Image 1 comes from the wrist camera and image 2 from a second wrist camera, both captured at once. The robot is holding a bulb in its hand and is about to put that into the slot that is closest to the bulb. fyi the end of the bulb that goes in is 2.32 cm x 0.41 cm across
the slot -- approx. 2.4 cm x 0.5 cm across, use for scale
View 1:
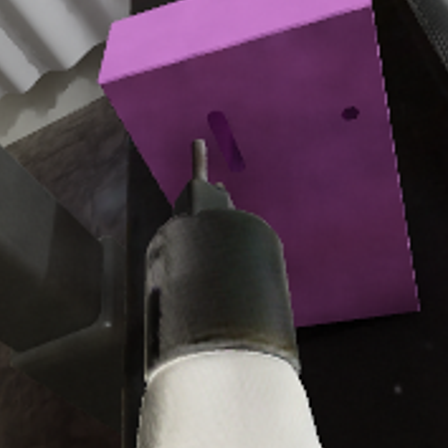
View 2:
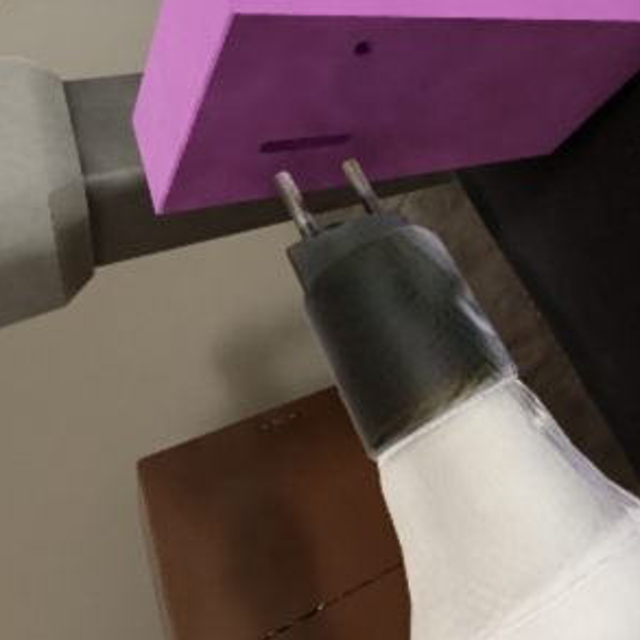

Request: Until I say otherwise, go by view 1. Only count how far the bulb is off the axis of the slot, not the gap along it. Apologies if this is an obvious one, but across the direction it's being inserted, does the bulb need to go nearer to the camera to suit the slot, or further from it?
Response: nearer
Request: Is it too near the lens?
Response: No
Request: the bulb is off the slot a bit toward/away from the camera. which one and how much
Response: away, 5.3 mm
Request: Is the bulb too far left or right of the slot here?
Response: left
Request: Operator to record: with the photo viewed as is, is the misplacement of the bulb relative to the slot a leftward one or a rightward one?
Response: Leftward
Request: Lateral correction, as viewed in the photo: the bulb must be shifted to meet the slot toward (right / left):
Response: Right
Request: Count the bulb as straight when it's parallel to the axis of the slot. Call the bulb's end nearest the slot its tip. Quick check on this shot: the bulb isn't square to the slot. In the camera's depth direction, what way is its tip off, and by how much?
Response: Toward the camera, 2°
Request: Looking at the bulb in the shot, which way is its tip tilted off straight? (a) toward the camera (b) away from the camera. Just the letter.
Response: a
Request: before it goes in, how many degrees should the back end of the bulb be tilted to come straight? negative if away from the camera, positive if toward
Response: +2°
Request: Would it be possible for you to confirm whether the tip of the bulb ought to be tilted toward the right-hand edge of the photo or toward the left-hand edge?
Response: It ought to be tilted toward the right-hand edge.
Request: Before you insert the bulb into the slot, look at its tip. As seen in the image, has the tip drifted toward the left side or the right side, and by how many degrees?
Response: The left side, 5 degrees
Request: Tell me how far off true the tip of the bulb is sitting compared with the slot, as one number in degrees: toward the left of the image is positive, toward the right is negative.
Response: 5°
